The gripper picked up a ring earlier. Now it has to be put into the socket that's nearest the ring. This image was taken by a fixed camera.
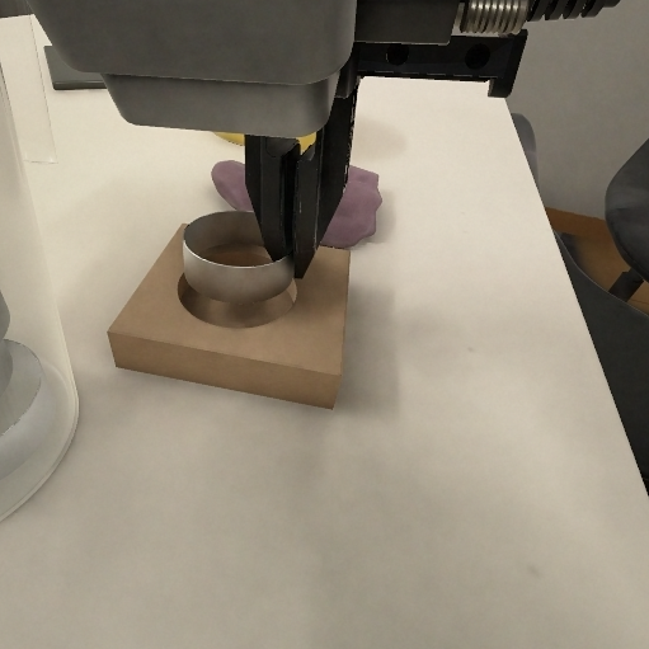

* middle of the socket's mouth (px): (237, 286)
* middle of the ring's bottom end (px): (239, 270)
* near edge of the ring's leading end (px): (238, 304)
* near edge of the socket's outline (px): (236, 328)
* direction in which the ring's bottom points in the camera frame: [-0.08, 0.80, 0.59]
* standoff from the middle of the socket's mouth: 1.6 mm
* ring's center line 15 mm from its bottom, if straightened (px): (240, 241)
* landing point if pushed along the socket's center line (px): (239, 273)

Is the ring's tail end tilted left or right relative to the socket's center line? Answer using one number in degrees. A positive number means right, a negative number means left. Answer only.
0

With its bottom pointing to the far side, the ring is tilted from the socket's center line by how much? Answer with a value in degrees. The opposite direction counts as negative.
-3

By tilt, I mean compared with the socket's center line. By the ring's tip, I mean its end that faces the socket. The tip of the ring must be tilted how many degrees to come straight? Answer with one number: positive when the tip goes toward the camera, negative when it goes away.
-3°

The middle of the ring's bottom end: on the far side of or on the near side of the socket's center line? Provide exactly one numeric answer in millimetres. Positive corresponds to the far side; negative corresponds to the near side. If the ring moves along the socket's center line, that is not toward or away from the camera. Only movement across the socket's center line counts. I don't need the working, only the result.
9.1

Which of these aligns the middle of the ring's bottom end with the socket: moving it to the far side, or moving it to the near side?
near side
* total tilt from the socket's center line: 3°
